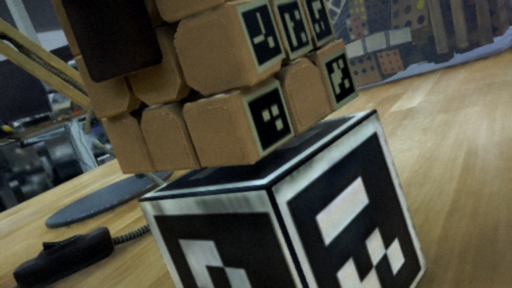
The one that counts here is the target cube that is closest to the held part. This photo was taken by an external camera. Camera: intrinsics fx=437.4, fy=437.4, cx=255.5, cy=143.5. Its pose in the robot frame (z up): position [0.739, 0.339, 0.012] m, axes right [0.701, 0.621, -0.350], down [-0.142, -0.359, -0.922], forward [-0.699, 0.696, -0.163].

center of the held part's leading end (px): (243, 136)
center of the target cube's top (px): (256, 153)
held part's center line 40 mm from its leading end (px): (201, 10)
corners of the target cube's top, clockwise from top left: (135, 199), (250, 135), (378, 107), (266, 185)
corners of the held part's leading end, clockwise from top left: (121, 176), (237, 118), (362, 96), (253, 168)
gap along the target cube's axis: 6 mm
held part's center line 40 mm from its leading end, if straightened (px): (196, 13)
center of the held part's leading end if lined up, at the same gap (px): (249, 135)
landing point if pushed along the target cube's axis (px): (249, 153)

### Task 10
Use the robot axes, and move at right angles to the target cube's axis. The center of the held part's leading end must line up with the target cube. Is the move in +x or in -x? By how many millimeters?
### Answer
+x, 5 mm

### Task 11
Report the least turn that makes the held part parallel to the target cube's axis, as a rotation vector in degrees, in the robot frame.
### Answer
[0, -4, 0]

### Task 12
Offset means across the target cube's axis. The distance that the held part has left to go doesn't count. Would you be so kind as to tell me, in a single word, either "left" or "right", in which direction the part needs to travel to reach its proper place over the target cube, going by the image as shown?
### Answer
right

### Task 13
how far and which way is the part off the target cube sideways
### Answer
2 mm left

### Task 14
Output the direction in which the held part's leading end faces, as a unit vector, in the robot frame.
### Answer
[-0.07, 0.00, -1.00]

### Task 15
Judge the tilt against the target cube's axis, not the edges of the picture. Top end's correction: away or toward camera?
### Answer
away

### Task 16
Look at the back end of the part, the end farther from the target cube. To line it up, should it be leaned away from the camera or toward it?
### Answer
Away

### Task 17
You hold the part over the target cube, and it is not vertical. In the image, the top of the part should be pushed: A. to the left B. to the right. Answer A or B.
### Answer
A

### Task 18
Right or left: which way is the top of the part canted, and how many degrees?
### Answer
Right, 2.7 degrees
